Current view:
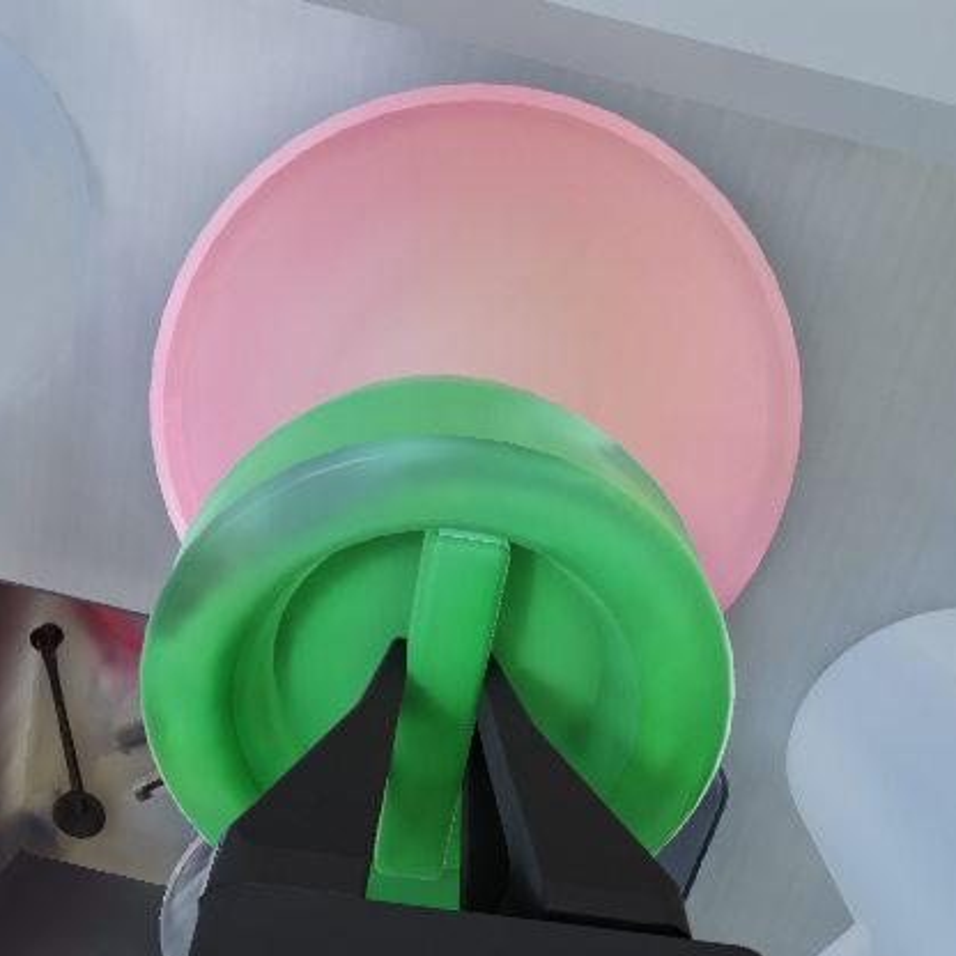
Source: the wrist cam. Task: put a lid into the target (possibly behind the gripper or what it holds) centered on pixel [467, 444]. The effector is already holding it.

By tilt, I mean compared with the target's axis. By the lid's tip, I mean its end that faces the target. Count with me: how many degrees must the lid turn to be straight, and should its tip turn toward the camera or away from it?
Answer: 4 degrees, away from the camera.

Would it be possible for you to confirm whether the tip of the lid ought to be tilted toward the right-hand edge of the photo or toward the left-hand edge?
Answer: It ought to be tilted toward the right-hand edge.

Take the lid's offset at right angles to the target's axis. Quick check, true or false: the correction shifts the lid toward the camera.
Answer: True

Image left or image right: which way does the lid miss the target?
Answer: Image left

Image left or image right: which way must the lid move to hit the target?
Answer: Image right

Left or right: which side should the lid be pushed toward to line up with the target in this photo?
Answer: right
